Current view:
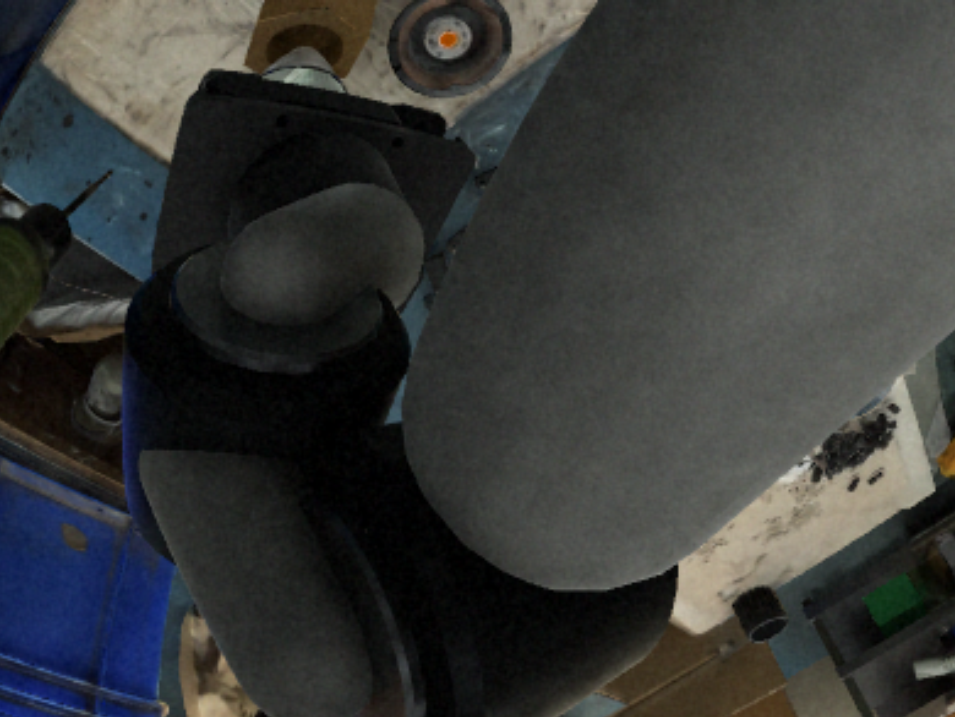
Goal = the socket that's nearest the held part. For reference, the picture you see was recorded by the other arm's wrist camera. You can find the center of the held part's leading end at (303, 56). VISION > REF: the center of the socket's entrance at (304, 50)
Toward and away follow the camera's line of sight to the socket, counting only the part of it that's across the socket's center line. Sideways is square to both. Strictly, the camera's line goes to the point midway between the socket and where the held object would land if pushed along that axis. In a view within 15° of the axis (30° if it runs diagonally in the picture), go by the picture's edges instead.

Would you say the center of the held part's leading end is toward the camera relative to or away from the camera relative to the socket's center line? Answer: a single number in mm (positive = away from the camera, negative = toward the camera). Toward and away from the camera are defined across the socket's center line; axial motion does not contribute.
2
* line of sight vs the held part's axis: 44.7°
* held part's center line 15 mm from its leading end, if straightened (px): (299, 78)

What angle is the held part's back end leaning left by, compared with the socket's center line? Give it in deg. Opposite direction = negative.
0.3

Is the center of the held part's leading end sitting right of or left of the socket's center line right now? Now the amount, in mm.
right, 1 mm

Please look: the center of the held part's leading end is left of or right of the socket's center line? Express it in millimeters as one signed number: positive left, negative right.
-1
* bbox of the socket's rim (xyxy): [265, 24, 343, 75]

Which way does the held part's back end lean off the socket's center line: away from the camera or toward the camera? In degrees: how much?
toward, 1.8°
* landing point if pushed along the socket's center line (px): (304, 53)
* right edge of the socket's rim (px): (342, 53)
